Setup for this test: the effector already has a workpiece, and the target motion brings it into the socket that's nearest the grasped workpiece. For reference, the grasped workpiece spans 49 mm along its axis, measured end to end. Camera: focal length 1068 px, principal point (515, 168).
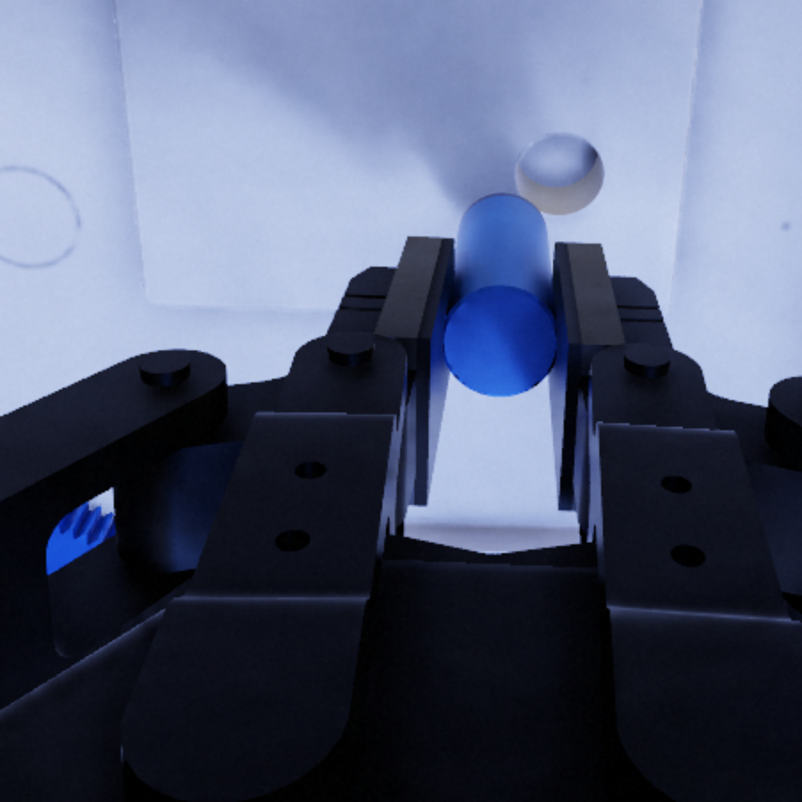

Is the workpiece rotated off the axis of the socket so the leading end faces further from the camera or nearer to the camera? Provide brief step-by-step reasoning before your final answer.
Leading end at (502, 235)
30 mm back along its center line: (500, 294)
If it were straight, that would be at (500, 320)
The difference has a component of 25.2 px nearer to the camera
At about 5.77 px/mm, that's 25.2 / 5.77 = 4.4 mm
Its tail end leans asin(4.4 / 30) = 8° that way, so its leading end points further from the camera
So: further
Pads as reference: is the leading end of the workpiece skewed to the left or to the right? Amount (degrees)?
0 deg
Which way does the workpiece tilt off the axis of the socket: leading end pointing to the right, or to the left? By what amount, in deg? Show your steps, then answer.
Leading end at (502, 235)
30 mm back along its center line: (500, 294)
If it were straight, that would be at (500, 320)
The difference has a component of 1.2 px to the right
At about 6.56 px/mm, that's 1.2 / 6.56 = 0.2 mm
Its tail end leans asin(0.2 / 30) = 0° that way
So: 0 deg
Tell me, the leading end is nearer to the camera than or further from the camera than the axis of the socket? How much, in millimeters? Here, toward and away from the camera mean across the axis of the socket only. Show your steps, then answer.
Leading end at (502, 235), socket at (559, 174)
Gap along the axis ≈ 15.5 mm
Pushed straight in, it lands at (503, 200)
Its miss has a component of 23.7 px further from the camera
Scale that way ≈ 4.81 px/mm
Offset = 23.7 / 4.81 = 4.9 mm
So: 4.9 mm further
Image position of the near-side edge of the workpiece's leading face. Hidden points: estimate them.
(500, 192)
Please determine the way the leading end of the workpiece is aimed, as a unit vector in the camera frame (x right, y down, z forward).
[0.00, -0.24, 0.97]
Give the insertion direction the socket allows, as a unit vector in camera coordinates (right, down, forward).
[0.00, -0.37, 0.93]
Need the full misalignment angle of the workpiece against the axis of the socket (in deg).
8
